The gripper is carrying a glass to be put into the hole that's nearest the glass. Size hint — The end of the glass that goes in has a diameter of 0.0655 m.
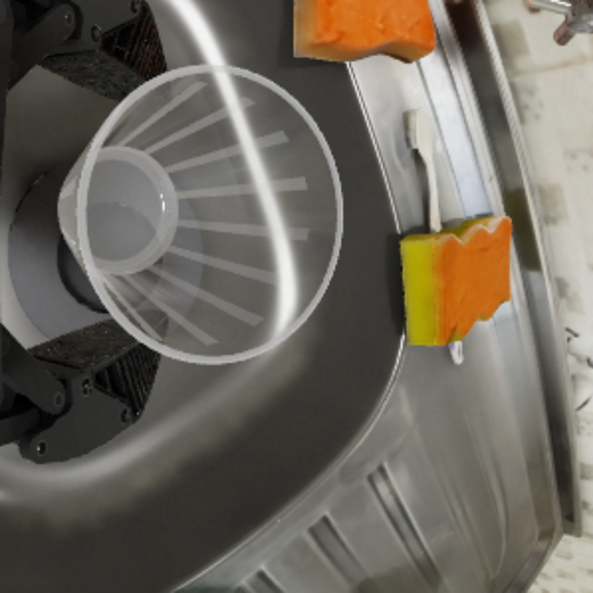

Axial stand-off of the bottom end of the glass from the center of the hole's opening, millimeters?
Hard to tell from nearly end-on: probably 8 to 38 mm. A look from the side would settle it.

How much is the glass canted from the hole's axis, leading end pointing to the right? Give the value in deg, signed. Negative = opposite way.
-1

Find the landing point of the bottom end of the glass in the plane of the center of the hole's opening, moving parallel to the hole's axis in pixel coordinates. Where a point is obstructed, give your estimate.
[102, 209]

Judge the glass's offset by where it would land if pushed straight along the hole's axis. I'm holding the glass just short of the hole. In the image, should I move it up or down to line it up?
down

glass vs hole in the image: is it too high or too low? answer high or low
high

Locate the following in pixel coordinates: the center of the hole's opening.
[111, 258]

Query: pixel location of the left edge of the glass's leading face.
[59, 207]

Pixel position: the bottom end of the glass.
[114, 210]

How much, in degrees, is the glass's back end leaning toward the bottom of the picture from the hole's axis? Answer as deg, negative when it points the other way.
0
